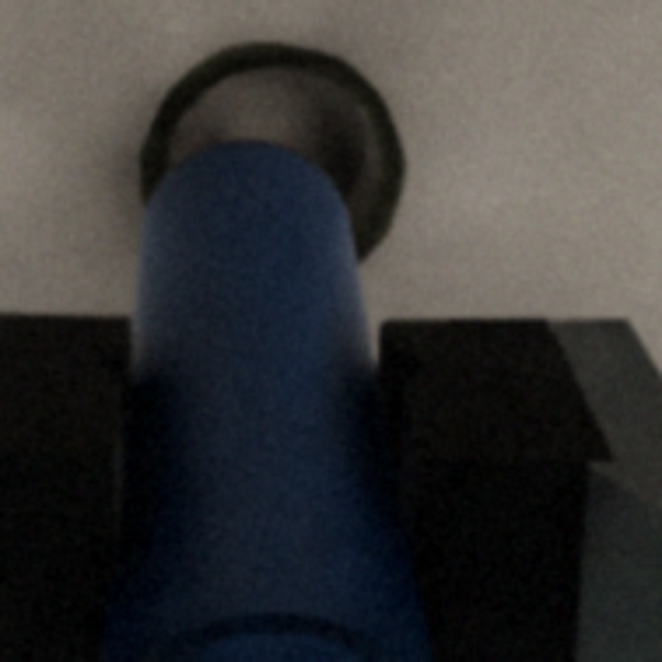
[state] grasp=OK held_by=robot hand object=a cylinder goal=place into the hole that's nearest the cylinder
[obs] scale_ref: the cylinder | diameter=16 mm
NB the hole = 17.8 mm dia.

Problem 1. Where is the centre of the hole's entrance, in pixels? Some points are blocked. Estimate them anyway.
(273, 174)
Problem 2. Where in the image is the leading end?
(245, 232)
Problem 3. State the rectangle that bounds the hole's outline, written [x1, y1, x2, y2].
[166, 67, 380, 280]
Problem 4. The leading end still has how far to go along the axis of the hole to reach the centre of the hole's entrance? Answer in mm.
7 mm
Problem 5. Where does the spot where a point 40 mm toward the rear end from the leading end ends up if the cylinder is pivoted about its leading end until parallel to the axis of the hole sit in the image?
(318, 536)
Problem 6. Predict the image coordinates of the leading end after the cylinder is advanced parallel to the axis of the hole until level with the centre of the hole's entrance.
(237, 200)
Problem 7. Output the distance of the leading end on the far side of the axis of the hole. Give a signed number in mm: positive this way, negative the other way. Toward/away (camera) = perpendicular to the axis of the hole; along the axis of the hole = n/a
1
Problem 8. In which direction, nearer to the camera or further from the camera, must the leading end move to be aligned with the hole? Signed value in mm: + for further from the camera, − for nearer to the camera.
-1
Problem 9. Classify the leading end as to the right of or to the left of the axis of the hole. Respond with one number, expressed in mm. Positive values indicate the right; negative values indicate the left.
-3
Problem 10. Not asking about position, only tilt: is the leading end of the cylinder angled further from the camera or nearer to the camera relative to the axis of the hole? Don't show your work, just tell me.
nearer
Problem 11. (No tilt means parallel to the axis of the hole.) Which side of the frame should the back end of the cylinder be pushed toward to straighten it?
Right
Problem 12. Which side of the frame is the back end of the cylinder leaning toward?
Left
